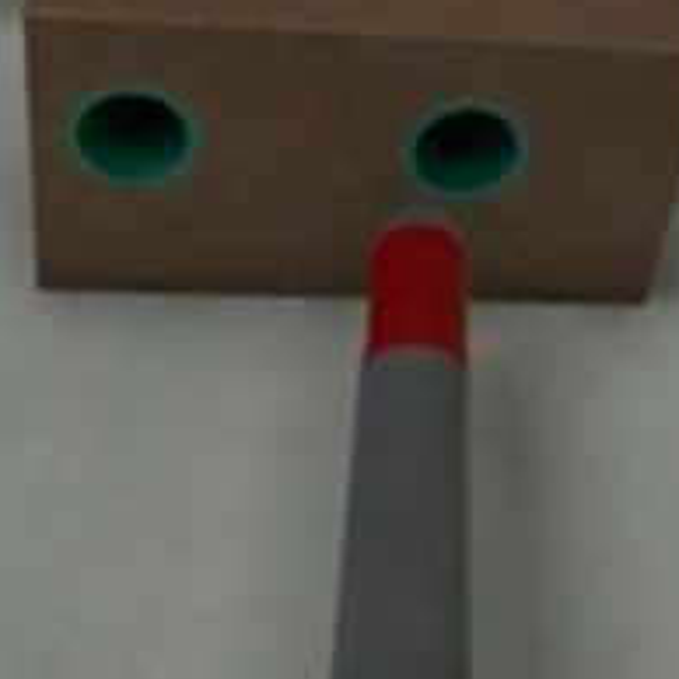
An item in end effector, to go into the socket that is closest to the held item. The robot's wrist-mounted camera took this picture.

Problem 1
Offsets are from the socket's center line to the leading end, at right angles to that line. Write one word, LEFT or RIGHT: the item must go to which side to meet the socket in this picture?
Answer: RIGHT

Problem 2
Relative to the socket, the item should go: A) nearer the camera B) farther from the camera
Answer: B

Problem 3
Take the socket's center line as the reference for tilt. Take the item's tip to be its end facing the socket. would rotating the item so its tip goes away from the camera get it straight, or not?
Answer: no

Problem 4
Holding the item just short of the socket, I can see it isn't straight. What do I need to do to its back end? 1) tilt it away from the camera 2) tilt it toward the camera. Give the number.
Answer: 1

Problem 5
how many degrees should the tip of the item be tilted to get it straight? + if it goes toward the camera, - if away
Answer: +5°

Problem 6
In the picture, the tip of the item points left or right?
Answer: right

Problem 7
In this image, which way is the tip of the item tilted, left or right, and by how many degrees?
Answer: Right, 6 degrees
